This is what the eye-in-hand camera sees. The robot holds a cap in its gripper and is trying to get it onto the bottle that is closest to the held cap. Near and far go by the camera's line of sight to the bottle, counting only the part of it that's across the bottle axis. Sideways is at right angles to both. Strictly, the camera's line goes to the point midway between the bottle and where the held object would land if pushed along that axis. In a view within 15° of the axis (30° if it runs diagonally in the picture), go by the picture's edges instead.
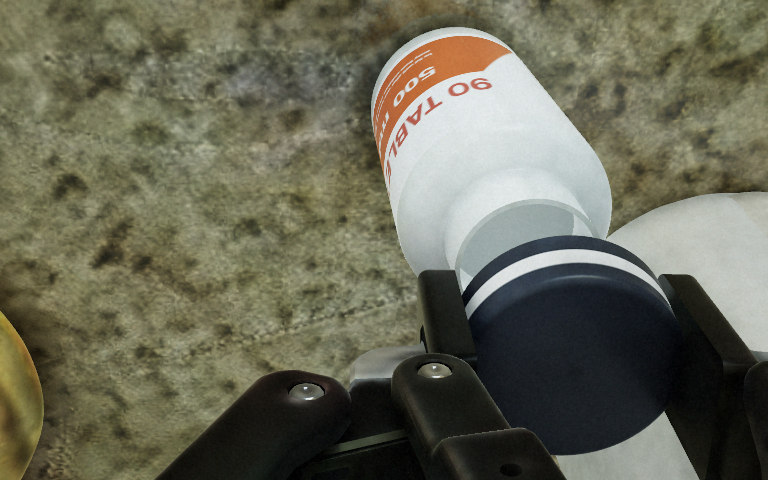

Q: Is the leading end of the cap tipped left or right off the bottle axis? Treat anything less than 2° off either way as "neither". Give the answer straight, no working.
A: Right
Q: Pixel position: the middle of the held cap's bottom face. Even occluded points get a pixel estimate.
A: (558, 325)
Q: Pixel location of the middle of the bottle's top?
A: (529, 266)
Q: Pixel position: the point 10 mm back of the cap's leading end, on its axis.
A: (568, 358)
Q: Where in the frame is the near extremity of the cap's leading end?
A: (518, 243)
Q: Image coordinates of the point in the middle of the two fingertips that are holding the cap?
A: (552, 318)
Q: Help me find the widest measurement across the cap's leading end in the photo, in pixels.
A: 215 px
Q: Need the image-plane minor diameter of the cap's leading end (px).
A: 171 px
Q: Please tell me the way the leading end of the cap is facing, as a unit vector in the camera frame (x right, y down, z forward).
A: [0.00, -0.50, 0.87]
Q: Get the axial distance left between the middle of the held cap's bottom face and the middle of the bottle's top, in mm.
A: 22.9 mm
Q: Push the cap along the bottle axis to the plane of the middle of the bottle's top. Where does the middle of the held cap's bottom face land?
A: (529, 266)
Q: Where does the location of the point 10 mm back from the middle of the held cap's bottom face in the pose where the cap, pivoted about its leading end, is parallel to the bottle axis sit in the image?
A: (573, 356)
